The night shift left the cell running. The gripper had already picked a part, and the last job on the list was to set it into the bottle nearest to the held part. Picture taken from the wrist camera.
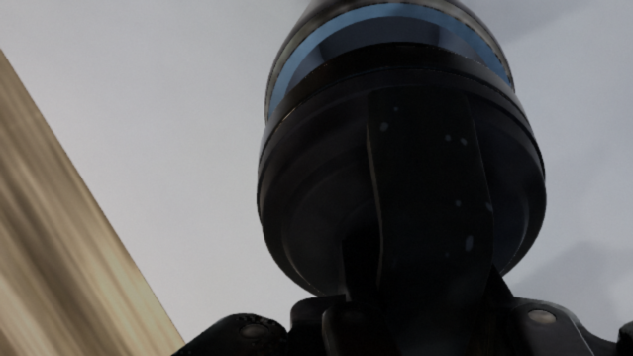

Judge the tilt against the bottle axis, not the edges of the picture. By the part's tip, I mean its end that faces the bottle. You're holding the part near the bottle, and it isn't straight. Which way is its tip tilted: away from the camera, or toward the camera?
toward

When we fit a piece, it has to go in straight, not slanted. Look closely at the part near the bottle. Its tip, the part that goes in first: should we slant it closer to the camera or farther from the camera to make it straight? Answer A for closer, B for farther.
B
